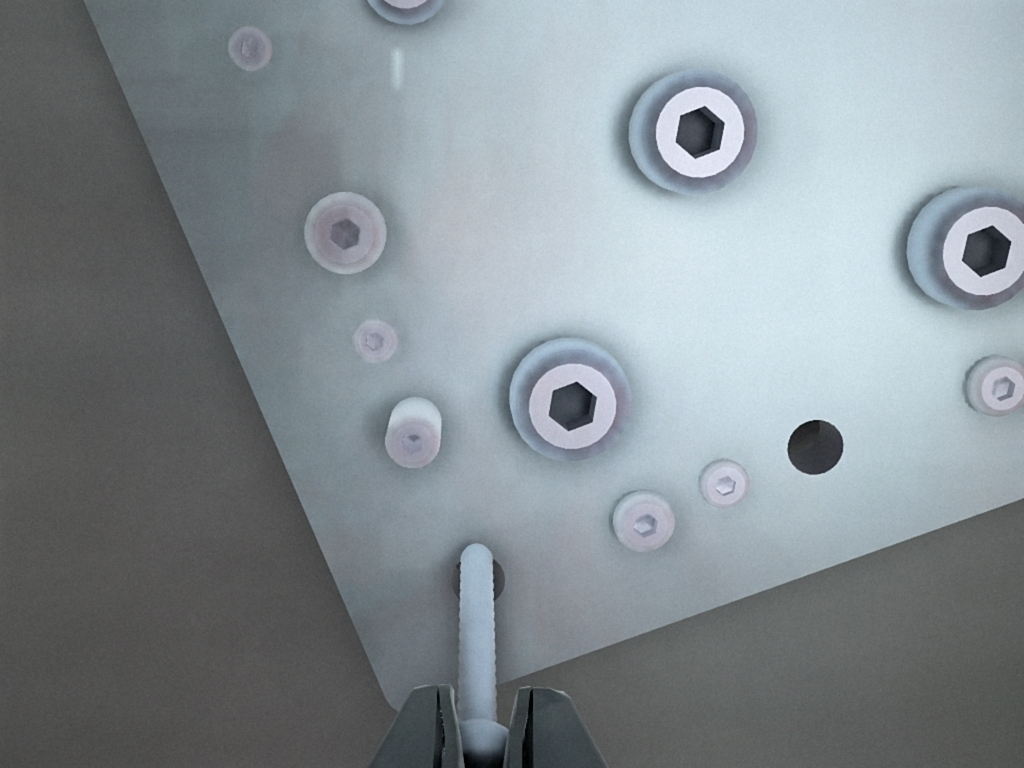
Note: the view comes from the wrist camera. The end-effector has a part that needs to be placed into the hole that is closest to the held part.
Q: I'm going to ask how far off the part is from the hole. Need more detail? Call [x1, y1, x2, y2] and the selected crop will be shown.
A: [340, 468, 640, 768]
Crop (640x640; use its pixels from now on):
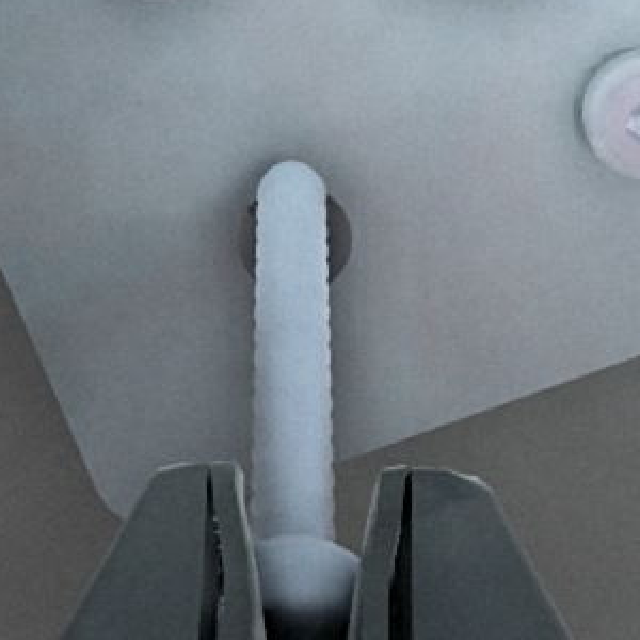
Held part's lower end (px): x=291, y=186
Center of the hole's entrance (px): x=294, y=240
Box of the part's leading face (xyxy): [257, 155, 325, 216]
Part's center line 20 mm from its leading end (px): x=292, y=406
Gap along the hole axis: 1.5 mm
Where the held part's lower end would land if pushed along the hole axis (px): x=291, y=176
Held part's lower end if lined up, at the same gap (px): x=295, y=251

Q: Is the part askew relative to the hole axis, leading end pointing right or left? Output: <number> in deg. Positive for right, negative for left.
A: 1

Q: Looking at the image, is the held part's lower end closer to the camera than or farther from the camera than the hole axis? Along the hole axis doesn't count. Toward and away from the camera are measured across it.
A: Closer

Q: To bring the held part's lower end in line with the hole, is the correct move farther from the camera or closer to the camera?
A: Farther

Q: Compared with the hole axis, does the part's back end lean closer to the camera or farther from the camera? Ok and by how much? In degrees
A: 9° farther

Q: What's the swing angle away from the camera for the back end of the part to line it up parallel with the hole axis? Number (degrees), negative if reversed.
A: -9
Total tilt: 9°
